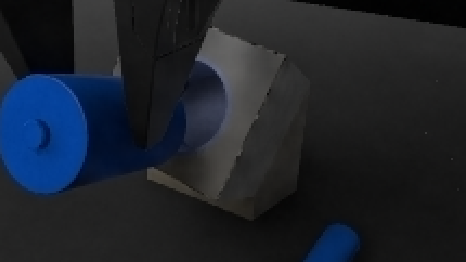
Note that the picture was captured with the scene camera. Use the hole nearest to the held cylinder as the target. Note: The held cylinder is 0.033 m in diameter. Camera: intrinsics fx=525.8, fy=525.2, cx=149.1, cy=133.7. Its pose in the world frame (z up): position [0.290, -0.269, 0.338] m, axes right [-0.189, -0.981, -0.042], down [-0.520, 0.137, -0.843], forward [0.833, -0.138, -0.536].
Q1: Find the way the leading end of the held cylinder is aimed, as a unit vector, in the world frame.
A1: [0.66, -0.62, -0.42]
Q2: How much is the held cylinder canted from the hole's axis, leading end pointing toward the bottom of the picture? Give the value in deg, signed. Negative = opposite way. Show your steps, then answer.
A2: Leading end at (146, 122)
50 mm back along its center line: (58, 132)
If it were straight, that would be at (71, 106)
The difference has a component of 28.5 px toward the bottom of the picture
At about 3.5 px/mm, that's 28.5 / 3.5 = 8.1 mm
Its tail end leans asin(8.1 / 50) = 9° that way, so its leading end points toward the top of the picture
Answer: -9
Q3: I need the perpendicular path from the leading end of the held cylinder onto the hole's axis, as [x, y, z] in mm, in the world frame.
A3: [-1.4, -9.9, 7.8]
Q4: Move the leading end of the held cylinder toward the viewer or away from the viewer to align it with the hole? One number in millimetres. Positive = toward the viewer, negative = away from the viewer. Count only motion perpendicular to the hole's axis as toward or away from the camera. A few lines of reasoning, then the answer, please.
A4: Leading end at (146, 122), hole at (181, 104)
Gap along the axis ≈ 8.2 mm
Pushed straight in, it lands at (156, 124)
Its miss has a component of 20.2 px away from the viewer
Scale that way ≈ 2.42 px/mm
Offset = 20.2 / 2.42 = 8.3 mm
Answer: 8.3
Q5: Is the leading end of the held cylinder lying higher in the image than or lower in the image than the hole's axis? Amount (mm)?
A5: lower, 9.5 mm
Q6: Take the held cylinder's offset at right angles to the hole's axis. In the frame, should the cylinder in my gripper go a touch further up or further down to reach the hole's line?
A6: up
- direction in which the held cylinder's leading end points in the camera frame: [0.50, -0.08, 0.86]
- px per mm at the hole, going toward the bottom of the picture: 2.7
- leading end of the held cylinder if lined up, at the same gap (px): (173, 102)
